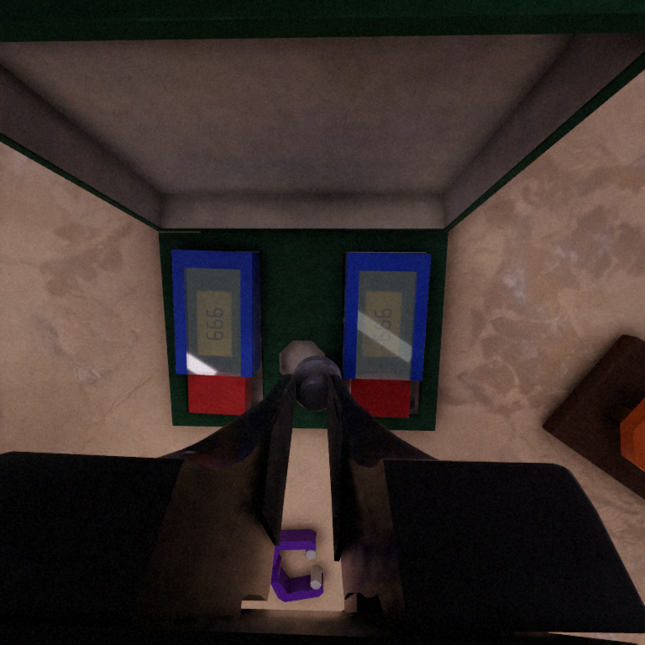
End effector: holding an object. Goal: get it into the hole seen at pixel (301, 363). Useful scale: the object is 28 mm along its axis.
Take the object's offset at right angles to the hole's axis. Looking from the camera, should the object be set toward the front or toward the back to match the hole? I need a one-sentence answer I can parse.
It should be set toward the back.

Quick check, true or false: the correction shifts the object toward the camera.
False

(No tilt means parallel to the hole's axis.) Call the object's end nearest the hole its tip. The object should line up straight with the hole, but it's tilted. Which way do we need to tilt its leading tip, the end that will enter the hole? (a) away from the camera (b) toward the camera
b

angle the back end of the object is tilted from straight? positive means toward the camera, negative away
+3°

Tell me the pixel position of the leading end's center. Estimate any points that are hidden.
(317, 378)

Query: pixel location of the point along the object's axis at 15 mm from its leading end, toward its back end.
(316, 387)

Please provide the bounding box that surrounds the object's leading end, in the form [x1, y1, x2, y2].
[293, 355, 341, 402]

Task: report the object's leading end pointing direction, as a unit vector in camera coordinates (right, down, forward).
[0.01, -0.10, 0.99]

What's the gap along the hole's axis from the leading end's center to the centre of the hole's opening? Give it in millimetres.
29.0 mm

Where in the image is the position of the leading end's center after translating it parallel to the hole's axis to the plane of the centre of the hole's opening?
(319, 363)

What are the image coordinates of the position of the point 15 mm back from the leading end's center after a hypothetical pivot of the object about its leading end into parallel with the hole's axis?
(315, 389)
